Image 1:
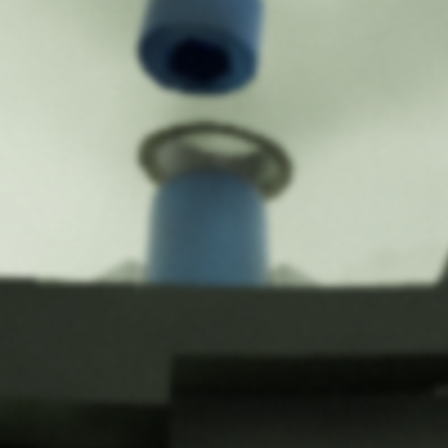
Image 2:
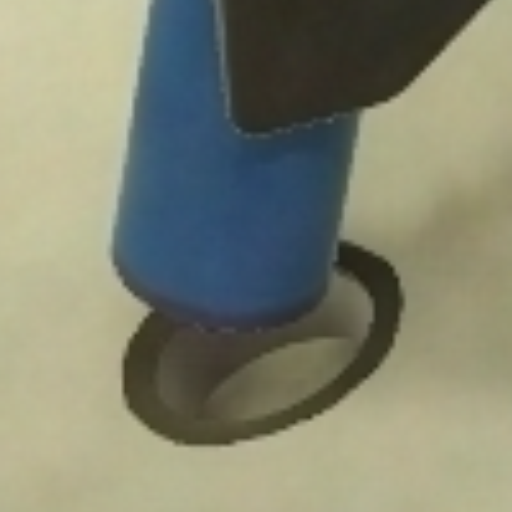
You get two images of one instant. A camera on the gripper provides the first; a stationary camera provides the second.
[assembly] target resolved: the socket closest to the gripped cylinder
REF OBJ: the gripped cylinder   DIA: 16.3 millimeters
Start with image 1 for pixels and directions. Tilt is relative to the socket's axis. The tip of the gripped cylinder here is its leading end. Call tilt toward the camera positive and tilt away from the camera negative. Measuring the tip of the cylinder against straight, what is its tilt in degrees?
-27°

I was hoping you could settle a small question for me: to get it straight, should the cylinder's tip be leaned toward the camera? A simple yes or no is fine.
Yes

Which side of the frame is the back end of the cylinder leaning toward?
Right

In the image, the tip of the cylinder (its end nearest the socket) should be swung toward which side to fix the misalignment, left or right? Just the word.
right

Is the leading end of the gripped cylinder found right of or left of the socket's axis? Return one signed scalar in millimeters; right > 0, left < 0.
0
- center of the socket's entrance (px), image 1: x=216, y=166
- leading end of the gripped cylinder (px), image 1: x=208, y=213
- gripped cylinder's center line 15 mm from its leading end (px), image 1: x=207, y=275
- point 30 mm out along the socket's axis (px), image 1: x=188, y=356
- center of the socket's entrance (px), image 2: x=261, y=340
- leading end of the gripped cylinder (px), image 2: x=220, y=266
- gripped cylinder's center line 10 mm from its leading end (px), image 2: x=238, y=158
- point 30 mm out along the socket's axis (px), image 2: x=123, y=35
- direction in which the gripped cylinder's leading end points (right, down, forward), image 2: [-0.15, 0.78, 0.61]
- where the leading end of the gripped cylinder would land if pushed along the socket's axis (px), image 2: x=254, y=341
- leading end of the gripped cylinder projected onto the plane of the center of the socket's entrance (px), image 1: x=215, y=168
